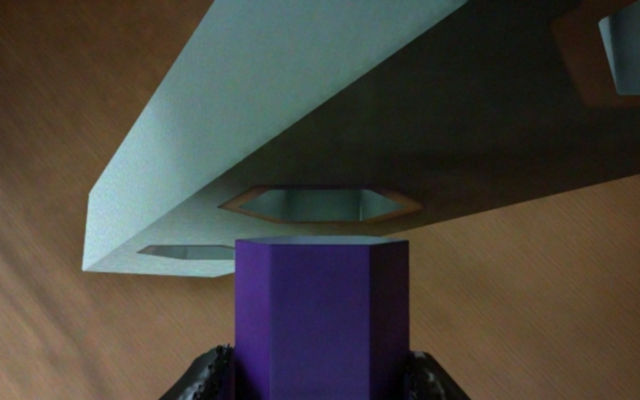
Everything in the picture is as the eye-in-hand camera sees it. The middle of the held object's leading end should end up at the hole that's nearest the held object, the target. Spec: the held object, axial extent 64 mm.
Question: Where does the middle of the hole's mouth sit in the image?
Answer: [321, 207]
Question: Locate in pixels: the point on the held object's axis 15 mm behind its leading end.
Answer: [321, 331]
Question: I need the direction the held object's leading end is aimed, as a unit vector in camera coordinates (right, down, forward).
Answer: [0.00, -1.00, 0.01]
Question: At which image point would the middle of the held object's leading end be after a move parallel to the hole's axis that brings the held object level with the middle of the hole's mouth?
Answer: [321, 199]
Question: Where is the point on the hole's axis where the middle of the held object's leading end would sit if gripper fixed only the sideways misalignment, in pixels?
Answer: [321, 244]
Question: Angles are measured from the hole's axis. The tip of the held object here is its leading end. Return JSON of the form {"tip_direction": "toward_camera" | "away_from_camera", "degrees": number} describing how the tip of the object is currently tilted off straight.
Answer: {"tip_direction": "toward_camera", "degrees": 12}
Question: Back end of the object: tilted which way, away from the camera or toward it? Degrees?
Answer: Away from the camera, 12°
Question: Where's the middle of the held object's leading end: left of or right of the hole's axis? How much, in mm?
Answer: 0.0 mm
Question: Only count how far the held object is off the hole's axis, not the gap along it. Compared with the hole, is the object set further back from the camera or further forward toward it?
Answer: Further forward
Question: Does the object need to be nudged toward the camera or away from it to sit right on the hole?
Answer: Away from it
